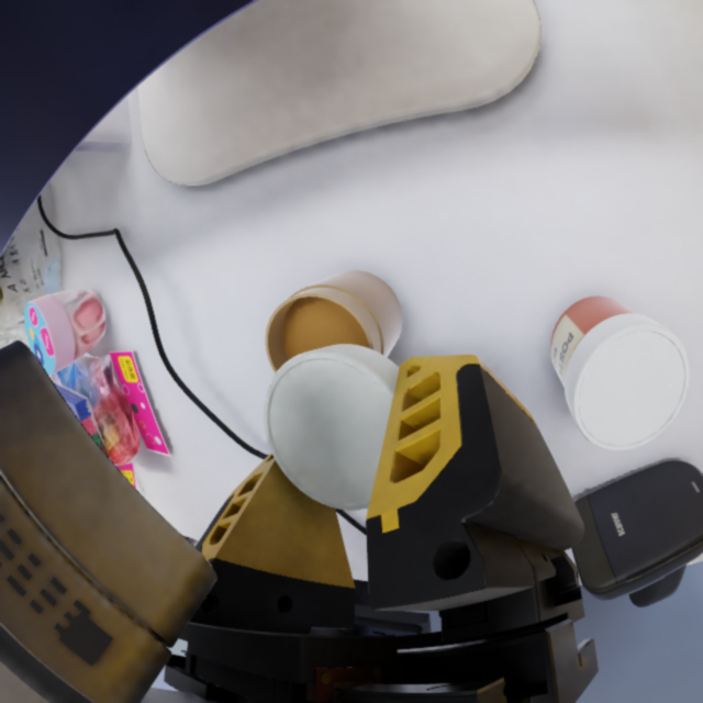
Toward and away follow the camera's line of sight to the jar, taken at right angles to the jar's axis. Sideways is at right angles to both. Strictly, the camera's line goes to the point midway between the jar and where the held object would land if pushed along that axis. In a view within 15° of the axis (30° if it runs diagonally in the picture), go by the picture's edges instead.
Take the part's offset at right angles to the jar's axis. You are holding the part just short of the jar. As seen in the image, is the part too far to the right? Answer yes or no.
Yes

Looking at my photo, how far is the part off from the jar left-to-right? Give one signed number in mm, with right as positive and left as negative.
+26.6 mm

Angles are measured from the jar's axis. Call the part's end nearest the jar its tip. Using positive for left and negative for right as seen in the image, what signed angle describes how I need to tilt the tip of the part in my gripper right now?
14.2°

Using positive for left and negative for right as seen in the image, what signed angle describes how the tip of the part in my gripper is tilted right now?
-14.2°

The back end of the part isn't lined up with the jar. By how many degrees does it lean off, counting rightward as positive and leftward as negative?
-14.2°

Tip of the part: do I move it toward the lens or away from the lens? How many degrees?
Toward the lens, 3.3°

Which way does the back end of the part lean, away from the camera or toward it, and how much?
Toward the camera, 3.3 degrees.

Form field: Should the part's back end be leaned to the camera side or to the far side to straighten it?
The back end should be leaned 3.3° to the far side.
